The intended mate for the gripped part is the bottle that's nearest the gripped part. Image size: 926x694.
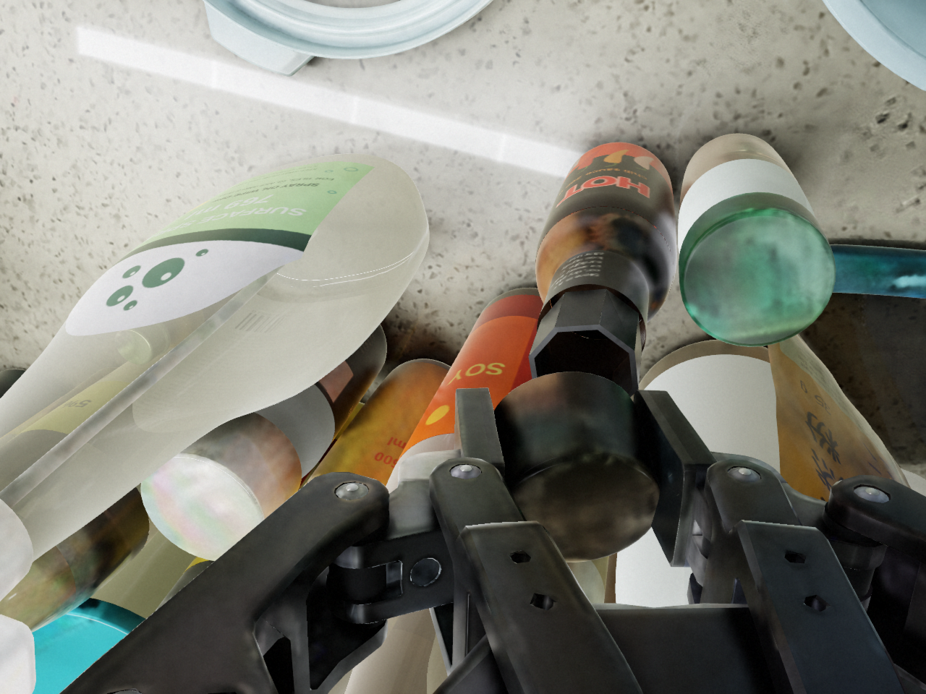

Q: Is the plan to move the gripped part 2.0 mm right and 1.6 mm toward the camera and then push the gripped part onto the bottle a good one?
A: Not yet. Tilt the gripped part's rear end 16° left and 9° toward the camera, pivoting on its leading end. Then make that move, and slide it straight on.
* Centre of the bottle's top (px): (582, 372)
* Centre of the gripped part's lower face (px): (562, 427)
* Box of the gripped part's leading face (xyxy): [488, 370, 637, 477]
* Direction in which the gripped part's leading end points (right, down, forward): [-0.03, -0.62, 0.78]
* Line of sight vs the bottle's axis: 30°
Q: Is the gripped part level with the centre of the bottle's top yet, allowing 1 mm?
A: No
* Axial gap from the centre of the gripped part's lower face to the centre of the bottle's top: 23.7 mm
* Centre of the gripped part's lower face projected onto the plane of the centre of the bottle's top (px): (574, 375)
